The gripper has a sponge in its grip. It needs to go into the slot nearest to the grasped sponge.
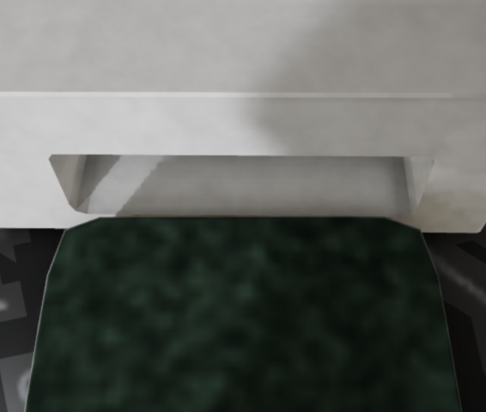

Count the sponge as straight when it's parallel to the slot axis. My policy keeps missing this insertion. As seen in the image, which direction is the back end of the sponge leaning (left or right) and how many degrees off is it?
Right, 2 degrees
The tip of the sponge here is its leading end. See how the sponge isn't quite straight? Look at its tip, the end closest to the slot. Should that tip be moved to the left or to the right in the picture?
Right
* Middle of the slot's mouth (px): [240, 187]
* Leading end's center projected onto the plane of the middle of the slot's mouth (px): [243, 206]
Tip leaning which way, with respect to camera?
Toward the camera.
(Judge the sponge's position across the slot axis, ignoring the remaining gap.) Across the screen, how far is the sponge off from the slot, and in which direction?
0.7 mm to the right
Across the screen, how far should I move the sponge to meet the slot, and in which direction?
0.7 mm to the left
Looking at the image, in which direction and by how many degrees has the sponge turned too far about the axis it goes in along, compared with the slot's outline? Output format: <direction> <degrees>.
clockwise 2
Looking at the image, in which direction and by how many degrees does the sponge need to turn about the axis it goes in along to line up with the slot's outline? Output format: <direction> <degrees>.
counterclockwise 2
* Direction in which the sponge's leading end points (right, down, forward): [0.00, -0.87, 0.49]
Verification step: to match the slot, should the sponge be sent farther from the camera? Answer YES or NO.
NO
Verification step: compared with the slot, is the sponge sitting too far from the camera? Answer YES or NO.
YES
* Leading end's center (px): [242, 234]
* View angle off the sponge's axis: 63 degrees
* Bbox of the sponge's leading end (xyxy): [92, 211, 390, 254]
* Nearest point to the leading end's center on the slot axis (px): [239, 216]
